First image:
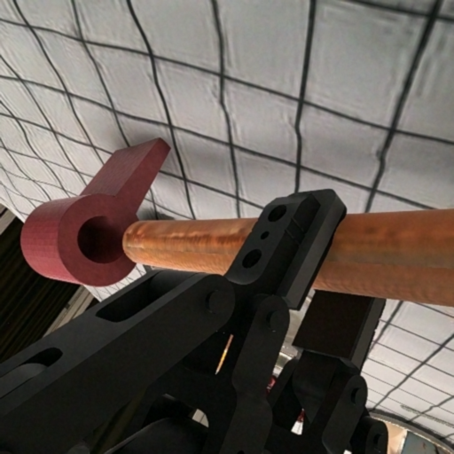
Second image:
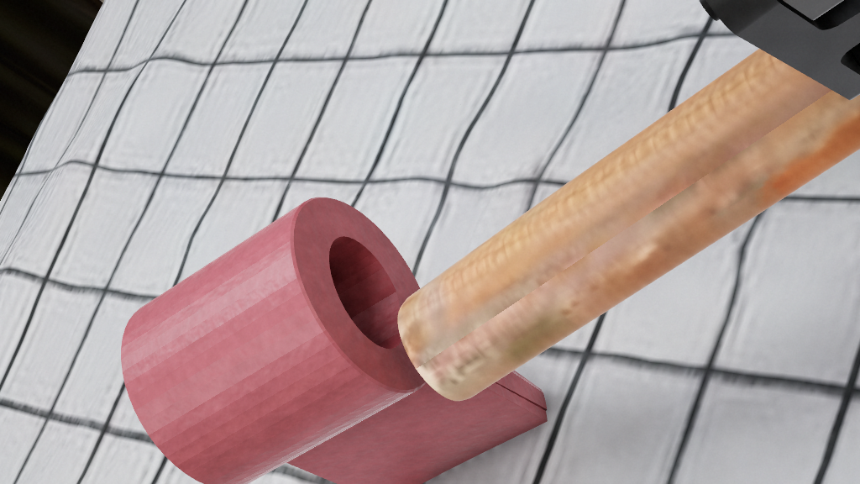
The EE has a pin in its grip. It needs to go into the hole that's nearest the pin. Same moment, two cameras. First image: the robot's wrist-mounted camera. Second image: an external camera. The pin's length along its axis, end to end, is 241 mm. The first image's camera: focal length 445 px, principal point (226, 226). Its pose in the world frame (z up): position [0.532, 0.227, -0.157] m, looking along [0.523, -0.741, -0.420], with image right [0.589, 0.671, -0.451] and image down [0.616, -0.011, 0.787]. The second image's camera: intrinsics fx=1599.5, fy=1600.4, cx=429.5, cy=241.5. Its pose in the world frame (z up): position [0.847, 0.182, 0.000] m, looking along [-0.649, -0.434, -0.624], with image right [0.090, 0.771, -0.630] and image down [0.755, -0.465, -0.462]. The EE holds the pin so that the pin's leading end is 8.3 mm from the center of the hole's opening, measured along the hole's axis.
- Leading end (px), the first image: (143, 242)
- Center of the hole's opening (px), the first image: (103, 240)
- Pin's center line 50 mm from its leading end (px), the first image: (194, 244)
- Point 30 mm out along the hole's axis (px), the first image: (132, 240)
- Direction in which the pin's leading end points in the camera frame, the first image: [-0.62, 0.00, 0.79]
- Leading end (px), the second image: (432, 352)
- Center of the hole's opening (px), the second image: (367, 292)
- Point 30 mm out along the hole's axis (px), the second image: (471, 229)
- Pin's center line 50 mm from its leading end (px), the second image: (609, 232)
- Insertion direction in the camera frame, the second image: [-0.77, 0.47, 0.43]
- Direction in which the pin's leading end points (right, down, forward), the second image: [-0.73, 0.53, 0.43]
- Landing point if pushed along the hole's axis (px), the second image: (403, 369)
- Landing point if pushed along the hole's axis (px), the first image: (135, 242)

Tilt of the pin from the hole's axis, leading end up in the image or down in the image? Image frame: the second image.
Down

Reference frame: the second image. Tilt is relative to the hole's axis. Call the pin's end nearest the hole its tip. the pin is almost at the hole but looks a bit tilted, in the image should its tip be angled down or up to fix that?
its tip should be angled up.

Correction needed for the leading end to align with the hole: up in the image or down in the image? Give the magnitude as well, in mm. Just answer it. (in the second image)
Up, 19 mm

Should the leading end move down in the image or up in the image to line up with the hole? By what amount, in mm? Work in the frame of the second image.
Up, 19 mm
